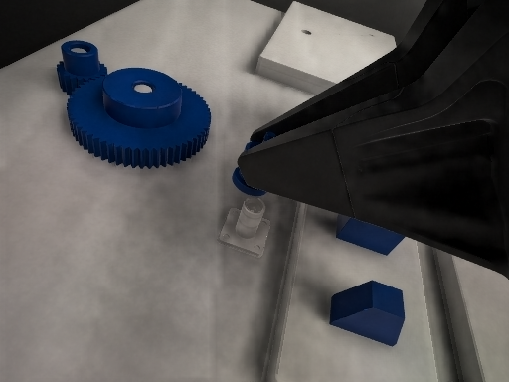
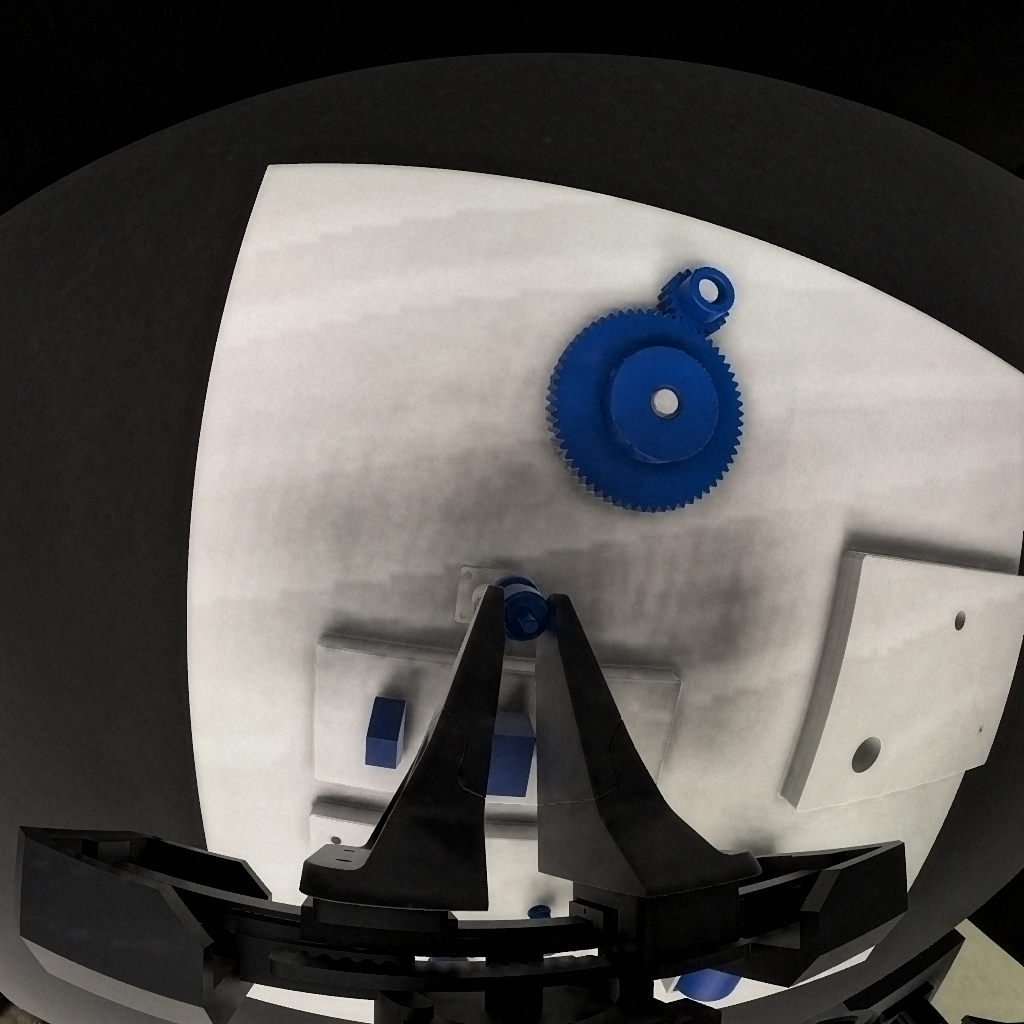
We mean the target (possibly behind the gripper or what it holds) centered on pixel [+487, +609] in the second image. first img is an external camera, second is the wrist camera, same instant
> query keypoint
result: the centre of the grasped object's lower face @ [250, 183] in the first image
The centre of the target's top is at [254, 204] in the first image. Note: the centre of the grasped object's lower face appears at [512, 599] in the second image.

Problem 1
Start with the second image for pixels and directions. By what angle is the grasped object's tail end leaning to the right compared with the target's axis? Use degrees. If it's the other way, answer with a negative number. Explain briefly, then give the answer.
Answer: Leading end at [512, 599]
20 mm back along its center line: [529, 624]
If it were straight, that would be at [520, 618]
The difference has a component of 9.0 px to the right
At about 4.31 px/mm, that's 9.0 / 4.31 = 2.1 mm
Its tail end leans asin(2.1 / 20) = 6° that way, so its leading end points to the left
Answer: 6
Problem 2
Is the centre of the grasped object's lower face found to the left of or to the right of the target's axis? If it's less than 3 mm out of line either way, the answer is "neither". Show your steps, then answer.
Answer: Leading end at [512, 599], target at [487, 609]
Gap along the axis ≈ 3.4 mm
Pushed straight on, it lands at [511, 596]
Its miss has a component of 24.0 px to the right
Scale that way ≈ 3.63 px/mm
Offset = 24.0 / 3.63 = 6.6 mm
Answer: right
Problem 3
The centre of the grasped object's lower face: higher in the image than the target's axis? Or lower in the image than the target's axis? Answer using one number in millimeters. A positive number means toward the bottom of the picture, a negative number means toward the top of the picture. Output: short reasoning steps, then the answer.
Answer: Leading end at [512, 599], target at [487, 609]
Gap along the axis ≈ 3.4 mm
Pushed straight on, it lands at [511, 596]
Its miss has a component of 11.9 px toward the top of the picture
Scale that way ≈ 3.53 px/mm
Offset = 11.9 / 3.53 = 3.4 mm
Answer: -3.4
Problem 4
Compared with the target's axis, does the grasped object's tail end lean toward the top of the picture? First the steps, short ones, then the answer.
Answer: Leading end at [512, 599]
20 mm back along its center line: [529, 624]
If it were straight, that would be at [520, 618]
The difference has a component of 7.2 px toward the bottom of the picture
At about 4.16 px/mm, that's 7.2 / 4.16 = 1.7 mm
Its tail end leans asin(1.7 / 20) = 5° that way, so its leading end points toward the top of the picture
Answer: no
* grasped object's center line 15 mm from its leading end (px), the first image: [264, 150]
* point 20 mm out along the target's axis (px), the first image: [270, 164]
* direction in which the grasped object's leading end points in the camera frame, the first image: [-0.33, 0.72, 0.61]
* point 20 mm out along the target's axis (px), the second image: [491, 628]
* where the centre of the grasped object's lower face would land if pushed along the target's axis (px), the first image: [248, 189]
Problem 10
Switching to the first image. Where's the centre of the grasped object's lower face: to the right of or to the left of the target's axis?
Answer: left
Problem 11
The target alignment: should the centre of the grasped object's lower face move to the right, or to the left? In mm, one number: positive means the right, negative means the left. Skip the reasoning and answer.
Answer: 4.2
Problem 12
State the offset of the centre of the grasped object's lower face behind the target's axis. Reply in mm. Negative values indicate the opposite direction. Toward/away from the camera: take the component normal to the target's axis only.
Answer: 6.1
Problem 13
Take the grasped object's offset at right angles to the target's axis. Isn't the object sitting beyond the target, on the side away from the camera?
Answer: Yes
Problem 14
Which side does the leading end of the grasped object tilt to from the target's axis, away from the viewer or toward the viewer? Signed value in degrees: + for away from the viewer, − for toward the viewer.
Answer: -7
